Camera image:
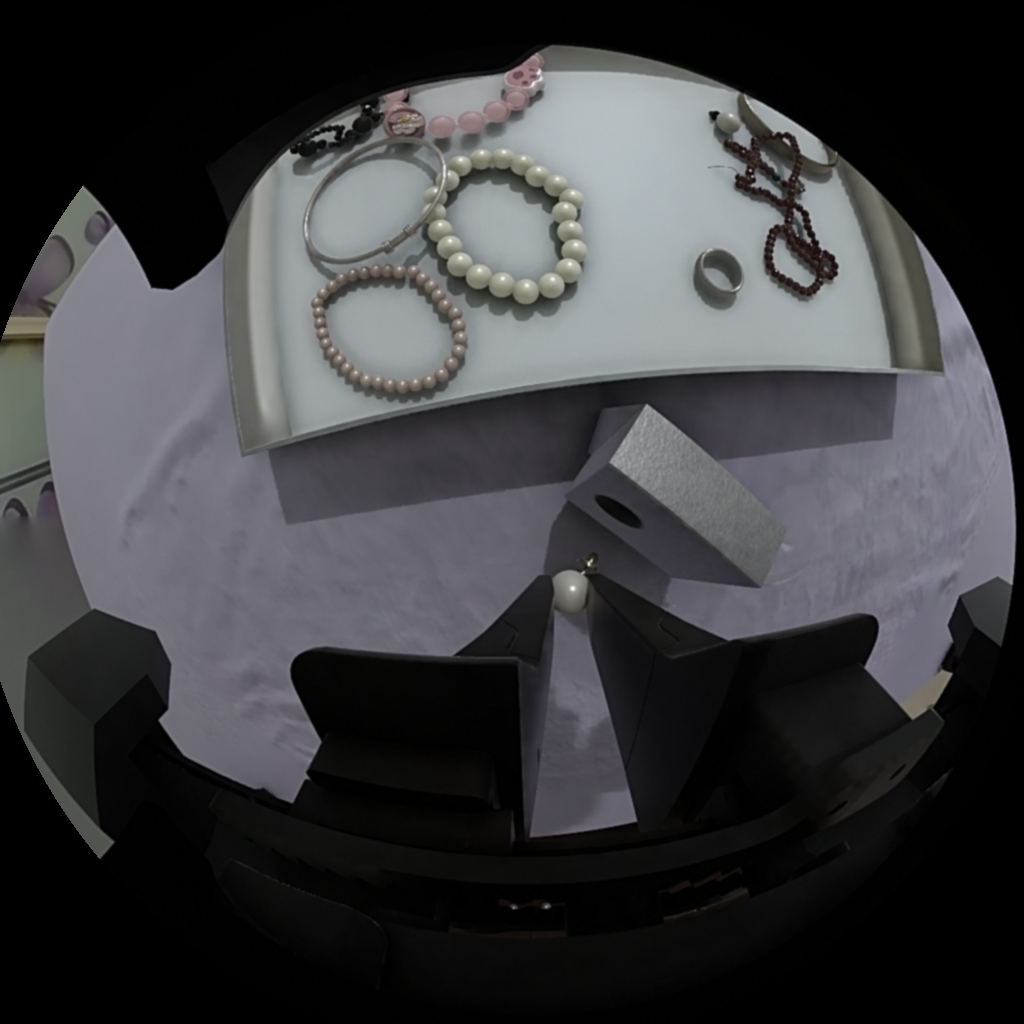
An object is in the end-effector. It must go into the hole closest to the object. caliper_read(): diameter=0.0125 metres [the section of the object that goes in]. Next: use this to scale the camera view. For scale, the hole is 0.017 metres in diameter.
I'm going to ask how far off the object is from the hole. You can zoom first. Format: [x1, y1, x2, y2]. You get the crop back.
[500, 440, 690, 630]
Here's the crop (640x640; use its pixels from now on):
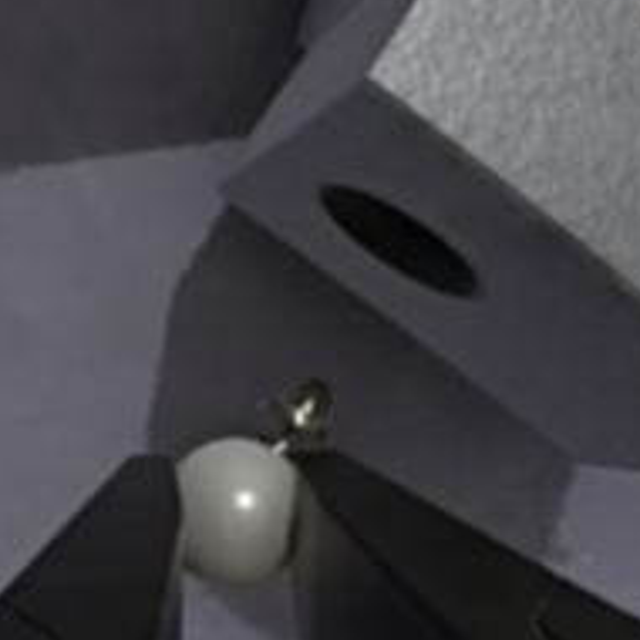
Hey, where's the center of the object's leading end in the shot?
x=322, y=382
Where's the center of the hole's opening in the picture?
x=398, y=242
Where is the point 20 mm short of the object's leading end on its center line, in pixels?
x=195, y=570
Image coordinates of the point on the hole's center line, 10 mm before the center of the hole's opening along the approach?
x=339, y=334
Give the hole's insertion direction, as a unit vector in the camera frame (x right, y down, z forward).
[0.58, -0.81, 0.12]
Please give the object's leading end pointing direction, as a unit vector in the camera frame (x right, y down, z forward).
[0.58, -0.78, 0.22]
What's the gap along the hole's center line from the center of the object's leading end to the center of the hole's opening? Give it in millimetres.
14.2 mm
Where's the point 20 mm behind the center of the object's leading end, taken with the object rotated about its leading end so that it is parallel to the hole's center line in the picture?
x=193, y=570
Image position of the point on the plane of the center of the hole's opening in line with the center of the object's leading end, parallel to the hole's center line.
x=406, y=252
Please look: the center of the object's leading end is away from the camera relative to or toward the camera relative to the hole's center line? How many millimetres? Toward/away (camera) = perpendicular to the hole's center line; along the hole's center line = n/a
Away, 1.3 mm
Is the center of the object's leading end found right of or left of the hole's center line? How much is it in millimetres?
Right, 1.1 mm
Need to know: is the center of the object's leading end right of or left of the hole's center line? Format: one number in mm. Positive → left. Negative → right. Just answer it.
-1.1
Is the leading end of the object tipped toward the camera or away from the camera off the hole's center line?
Away
